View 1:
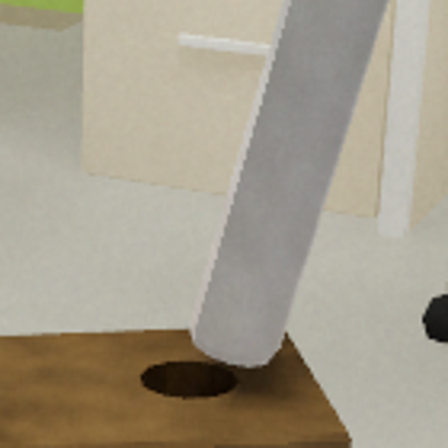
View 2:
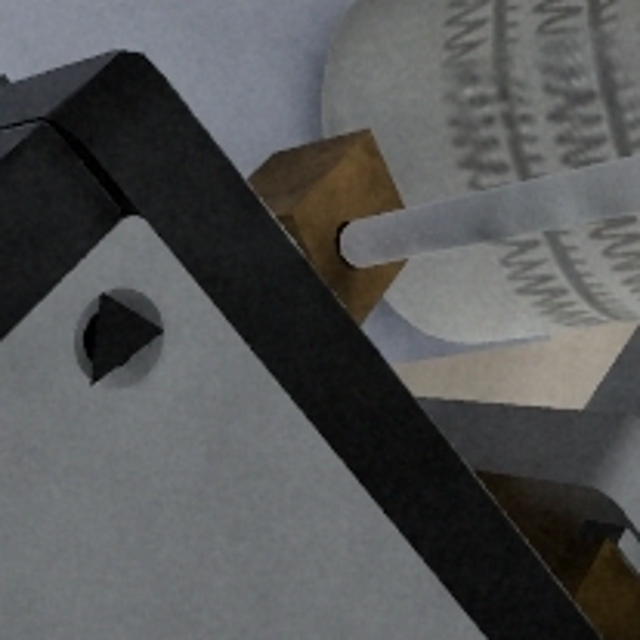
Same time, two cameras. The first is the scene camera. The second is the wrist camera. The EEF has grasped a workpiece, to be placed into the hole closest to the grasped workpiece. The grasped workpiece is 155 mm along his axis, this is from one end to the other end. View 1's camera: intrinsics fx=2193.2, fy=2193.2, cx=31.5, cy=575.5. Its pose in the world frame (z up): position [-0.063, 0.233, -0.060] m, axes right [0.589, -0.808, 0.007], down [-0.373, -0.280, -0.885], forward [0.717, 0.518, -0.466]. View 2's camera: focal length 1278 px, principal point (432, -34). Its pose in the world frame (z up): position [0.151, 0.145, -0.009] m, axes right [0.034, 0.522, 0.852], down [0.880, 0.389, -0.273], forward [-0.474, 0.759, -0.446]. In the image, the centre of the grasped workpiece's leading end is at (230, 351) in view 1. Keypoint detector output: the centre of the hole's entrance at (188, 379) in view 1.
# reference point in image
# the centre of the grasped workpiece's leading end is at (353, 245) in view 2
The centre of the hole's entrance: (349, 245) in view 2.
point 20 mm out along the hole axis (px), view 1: (198, 155)
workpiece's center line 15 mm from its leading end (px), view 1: (278, 190)
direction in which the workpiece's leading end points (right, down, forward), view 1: [-0.22, 0.83, 0.51]
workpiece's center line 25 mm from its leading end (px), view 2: (461, 221)
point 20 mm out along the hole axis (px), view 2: (448, 224)
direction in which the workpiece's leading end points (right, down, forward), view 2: [-0.72, 0.29, 0.63]
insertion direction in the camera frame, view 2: [-0.85, 0.27, 0.45]
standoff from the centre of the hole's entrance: 3.1 mm
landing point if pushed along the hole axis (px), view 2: (338, 248)
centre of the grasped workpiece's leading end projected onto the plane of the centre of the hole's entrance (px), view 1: (228, 384)
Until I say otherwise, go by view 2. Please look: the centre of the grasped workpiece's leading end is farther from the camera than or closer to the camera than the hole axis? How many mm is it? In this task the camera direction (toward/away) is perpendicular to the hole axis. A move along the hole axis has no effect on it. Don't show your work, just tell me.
3.5 mm closer
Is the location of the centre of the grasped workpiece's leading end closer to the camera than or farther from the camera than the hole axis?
closer
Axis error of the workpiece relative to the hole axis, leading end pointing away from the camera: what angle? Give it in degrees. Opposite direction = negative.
13
